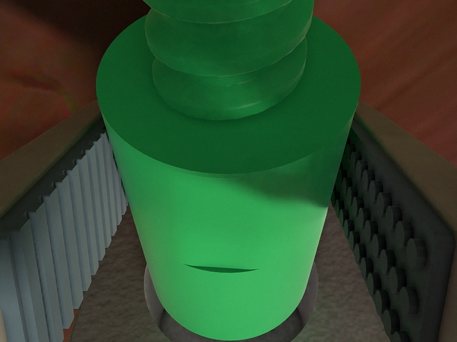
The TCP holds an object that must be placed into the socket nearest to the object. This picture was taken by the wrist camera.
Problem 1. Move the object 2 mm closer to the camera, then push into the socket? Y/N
No. Tilt the object's tail end 3° farther from the camera, pivoting on its leading end. Then make that move, and slide it straight in.
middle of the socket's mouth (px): [231, 274]
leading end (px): [230, 262]
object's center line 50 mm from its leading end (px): [228, 139]
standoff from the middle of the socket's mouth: 3 mm
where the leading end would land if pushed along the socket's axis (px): [230, 268]
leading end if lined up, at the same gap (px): [231, 268]
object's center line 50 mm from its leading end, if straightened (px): [229, 129]
